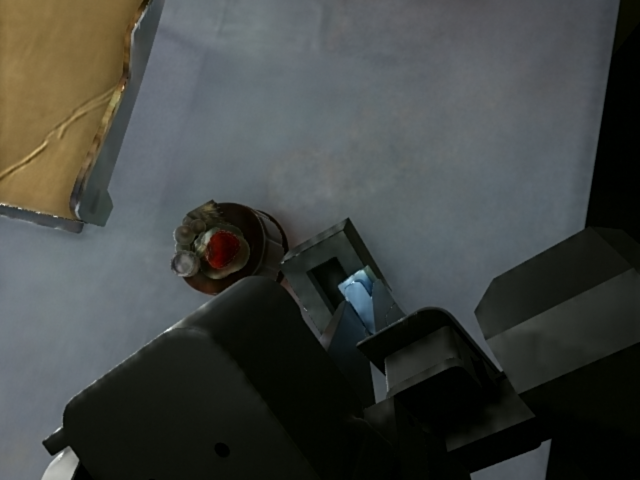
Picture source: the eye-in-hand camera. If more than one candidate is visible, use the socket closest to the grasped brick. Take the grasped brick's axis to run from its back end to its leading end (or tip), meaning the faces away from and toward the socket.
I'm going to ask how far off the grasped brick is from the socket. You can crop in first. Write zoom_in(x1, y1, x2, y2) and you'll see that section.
zoom_in(300, 150, 500, 350)
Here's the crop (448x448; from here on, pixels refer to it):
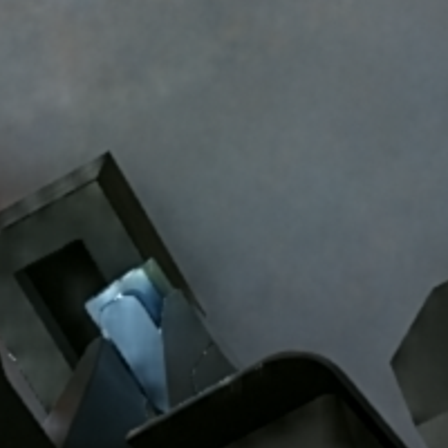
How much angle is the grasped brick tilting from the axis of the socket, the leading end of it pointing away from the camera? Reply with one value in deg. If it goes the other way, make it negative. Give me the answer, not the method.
4
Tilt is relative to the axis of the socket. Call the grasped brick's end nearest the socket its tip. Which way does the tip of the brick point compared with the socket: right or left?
Right
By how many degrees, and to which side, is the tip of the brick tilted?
12° to the right
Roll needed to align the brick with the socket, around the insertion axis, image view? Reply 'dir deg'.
cw 6
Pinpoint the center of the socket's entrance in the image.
(83, 317)
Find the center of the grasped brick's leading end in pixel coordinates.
(163, 334)
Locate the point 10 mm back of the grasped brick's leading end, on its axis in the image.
(152, 348)
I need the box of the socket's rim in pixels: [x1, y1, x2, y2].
[12, 237, 154, 393]
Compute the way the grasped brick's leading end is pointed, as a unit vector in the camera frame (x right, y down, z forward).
[0.35, -0.15, 0.92]
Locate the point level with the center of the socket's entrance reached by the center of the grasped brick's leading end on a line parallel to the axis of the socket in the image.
(164, 327)
